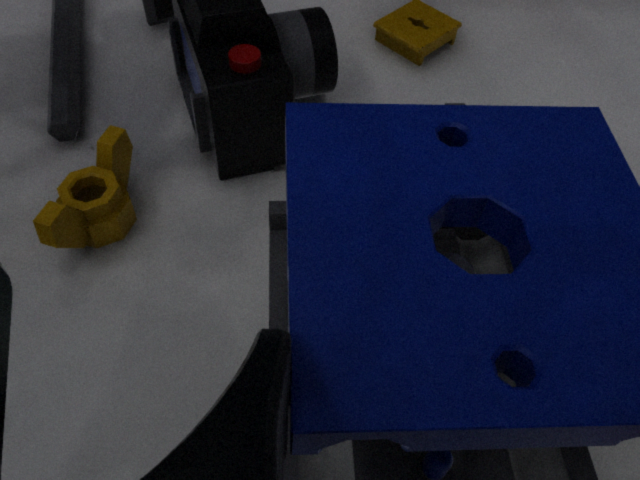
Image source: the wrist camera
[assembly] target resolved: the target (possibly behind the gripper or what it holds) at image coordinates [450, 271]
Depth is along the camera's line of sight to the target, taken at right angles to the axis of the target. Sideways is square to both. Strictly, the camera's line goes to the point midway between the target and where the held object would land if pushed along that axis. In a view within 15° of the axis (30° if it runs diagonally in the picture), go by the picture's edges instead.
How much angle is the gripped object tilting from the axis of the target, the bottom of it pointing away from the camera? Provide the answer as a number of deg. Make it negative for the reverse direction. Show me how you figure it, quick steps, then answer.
If it were straight, the gripped object would be seen about 39° from end-on
It's seen about 39° from end-on
Its upper end leans 39 - 39 = 0°
Answer: 0

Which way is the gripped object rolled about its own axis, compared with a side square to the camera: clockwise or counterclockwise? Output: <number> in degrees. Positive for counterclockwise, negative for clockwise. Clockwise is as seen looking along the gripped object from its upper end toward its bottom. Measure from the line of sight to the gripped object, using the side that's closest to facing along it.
30

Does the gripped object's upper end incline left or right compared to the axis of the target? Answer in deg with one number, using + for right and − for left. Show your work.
Bottom at (466, 263)
10 mm back along its center line: (477, 238)
If it were straight, that would be at (477, 238)
The difference has a component of 0.5 px right
At about 4.45 px/mm, that's 0.5 / 4.45 = 0.1 mm
Its upper end leans asin(0.1 / 10) = 1° that way, so its bottom points left
Answer: 1

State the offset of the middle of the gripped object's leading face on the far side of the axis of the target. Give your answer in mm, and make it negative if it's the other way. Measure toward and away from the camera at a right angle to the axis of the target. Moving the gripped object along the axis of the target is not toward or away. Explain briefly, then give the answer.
Bottom at (466, 263), target at (450, 271)
Gap along the axis ≈ 2.2 mm
Pushed straight on, it lands at (464, 268)
Its miss has a component of 7.8 px farther from the camera
Scale that way ≈ 3.2 px/mm
Offset = 7.8 / 3.2 = 2.4 mm
Answer: 2.4
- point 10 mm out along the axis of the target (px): (460, 247)
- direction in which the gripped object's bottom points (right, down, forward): [-0.06, 0.61, 0.79]
